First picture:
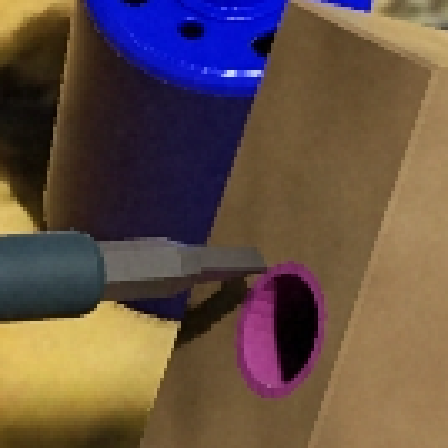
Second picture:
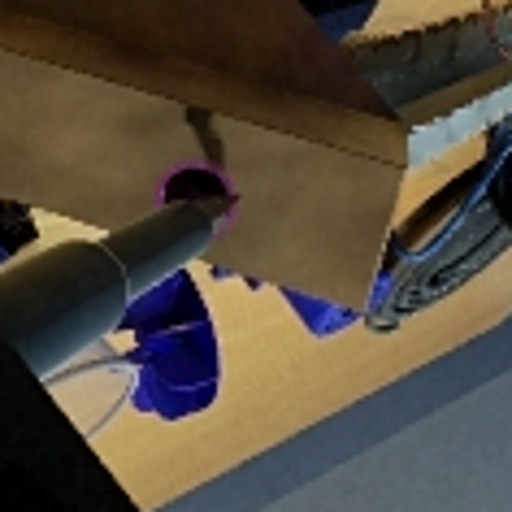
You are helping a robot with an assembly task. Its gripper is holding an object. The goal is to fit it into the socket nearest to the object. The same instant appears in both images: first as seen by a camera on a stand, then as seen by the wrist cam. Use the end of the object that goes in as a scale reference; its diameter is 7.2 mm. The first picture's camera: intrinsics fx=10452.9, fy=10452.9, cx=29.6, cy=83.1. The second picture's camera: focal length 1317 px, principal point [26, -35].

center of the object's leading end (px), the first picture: [262, 259]
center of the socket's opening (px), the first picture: [280, 330]
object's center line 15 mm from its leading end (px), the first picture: [110, 271]
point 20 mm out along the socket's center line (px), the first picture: [94, 291]
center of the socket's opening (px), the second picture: [195, 201]
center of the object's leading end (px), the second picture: [234, 200]
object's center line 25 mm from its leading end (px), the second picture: [165, 240]
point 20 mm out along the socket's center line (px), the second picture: [174, 250]
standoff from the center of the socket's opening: 2.1 mm
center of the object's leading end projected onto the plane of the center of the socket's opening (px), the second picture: [236, 195]
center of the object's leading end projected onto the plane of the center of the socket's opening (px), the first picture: [281, 264]
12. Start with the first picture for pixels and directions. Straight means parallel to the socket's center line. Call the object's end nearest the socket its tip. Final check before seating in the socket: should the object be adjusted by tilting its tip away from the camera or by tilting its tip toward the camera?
It should be adjusted by tilting its tip 4° away from the camera.
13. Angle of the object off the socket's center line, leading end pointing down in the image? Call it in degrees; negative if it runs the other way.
-14
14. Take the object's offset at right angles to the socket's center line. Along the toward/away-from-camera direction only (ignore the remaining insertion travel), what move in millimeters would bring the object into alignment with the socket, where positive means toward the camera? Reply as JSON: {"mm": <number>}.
{"mm": 1.6}
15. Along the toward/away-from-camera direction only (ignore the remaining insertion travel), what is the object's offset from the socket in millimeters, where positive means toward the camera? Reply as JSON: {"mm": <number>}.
{"mm": -1.6}
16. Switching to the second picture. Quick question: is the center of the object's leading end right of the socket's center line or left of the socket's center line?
right
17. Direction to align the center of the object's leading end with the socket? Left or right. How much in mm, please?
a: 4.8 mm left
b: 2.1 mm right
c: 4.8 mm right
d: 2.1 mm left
a
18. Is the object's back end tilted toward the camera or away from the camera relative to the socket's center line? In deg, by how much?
0 degrees
